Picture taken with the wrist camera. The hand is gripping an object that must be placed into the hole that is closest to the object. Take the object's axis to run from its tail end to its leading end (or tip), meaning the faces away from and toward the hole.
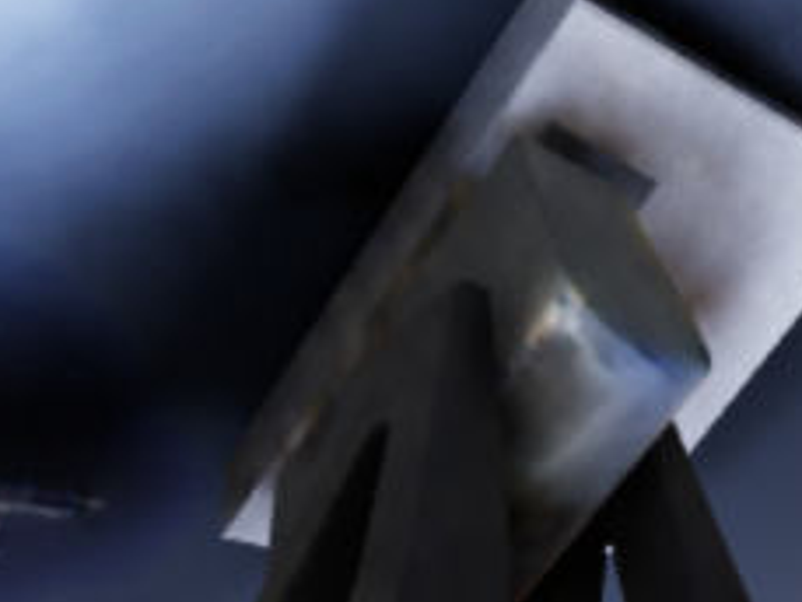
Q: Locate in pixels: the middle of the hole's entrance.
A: (483, 332)
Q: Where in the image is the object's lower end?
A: (448, 341)
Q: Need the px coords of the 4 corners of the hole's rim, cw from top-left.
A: (548, 119), (668, 180), (429, 509), (306, 477)
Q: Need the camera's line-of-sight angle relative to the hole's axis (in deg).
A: 42°
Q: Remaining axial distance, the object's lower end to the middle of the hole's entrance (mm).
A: 3.2 mm
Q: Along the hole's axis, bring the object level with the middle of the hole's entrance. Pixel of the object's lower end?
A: (445, 326)
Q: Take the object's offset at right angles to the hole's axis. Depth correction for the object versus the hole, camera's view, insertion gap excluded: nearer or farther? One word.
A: farther
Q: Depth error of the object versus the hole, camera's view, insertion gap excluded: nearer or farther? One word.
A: nearer
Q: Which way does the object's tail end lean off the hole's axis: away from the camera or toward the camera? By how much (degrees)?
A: 0°
